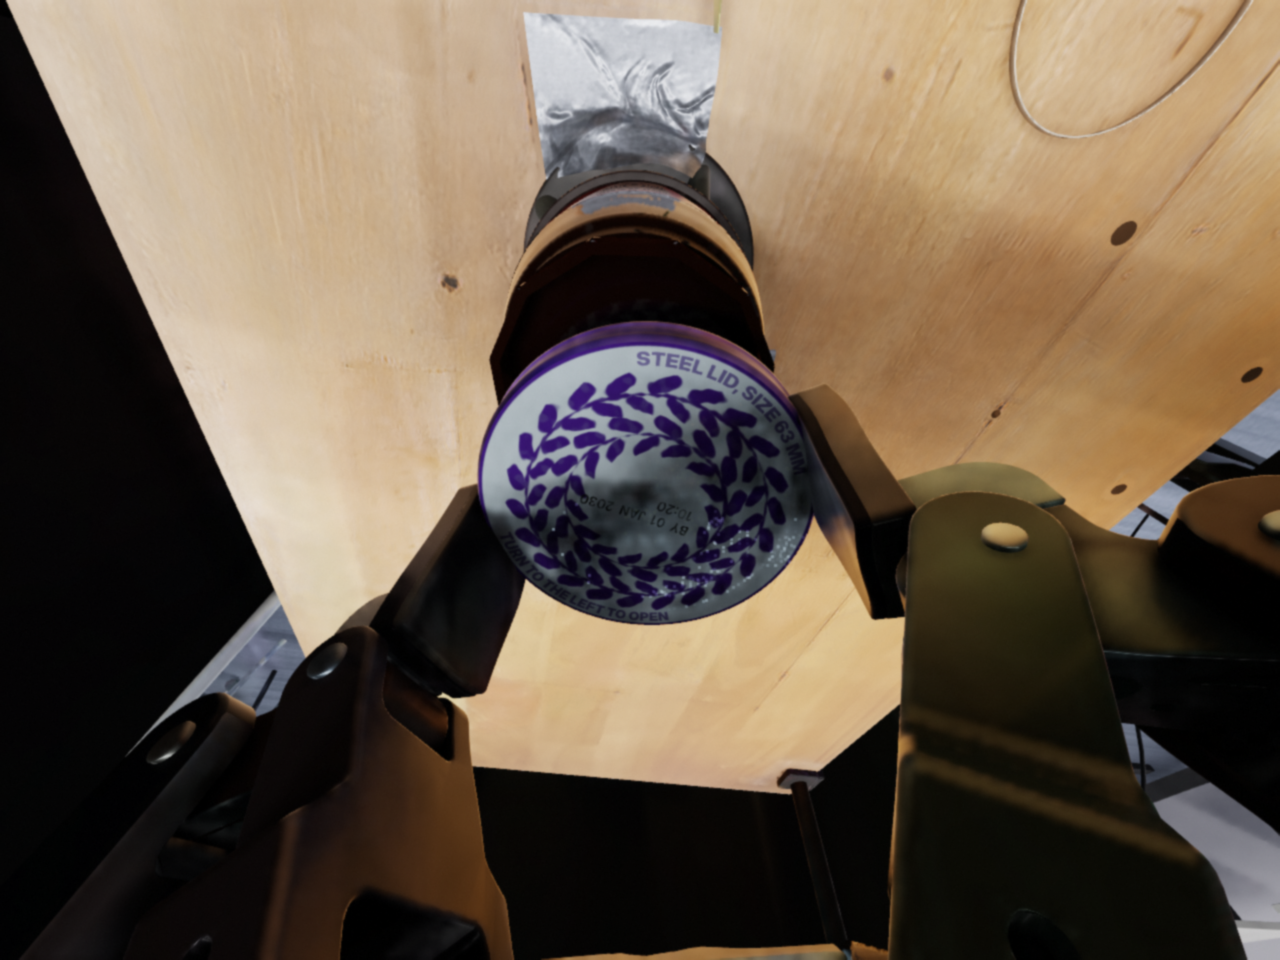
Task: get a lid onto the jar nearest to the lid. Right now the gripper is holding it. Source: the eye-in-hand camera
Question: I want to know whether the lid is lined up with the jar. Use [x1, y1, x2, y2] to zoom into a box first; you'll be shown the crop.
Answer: [340, 0, 1040, 700]
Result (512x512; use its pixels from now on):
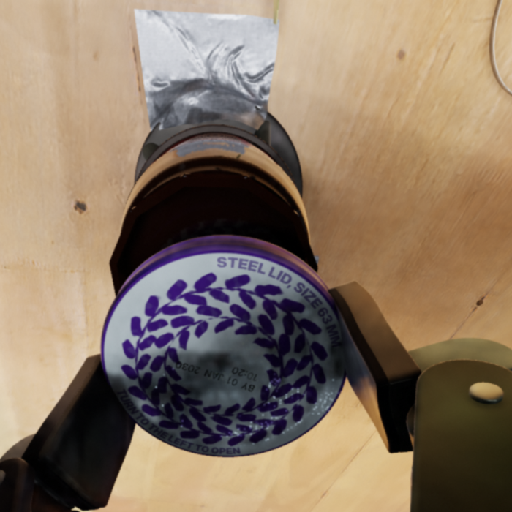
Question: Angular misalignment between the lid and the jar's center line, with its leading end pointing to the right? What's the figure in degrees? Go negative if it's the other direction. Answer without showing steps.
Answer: 3
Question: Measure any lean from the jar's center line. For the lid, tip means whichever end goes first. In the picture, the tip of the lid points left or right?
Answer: right
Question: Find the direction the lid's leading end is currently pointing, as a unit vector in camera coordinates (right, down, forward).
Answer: [0.05, -0.51, 0.86]
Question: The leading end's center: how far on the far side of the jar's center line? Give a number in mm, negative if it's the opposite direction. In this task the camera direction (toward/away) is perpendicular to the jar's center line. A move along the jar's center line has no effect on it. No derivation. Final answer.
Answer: 15
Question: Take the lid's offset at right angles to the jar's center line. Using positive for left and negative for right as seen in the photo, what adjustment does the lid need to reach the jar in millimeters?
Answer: +3 mm
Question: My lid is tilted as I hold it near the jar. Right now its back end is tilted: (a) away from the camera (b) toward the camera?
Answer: b
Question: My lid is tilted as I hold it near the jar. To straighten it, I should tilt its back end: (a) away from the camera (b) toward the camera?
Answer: a
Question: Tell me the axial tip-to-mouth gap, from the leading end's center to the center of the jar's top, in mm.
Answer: 13 mm
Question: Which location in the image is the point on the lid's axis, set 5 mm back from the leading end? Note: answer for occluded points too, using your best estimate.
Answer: (223, 365)
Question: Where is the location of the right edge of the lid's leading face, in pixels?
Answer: (341, 359)
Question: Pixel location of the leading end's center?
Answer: (223, 356)
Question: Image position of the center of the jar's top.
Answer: (213, 290)
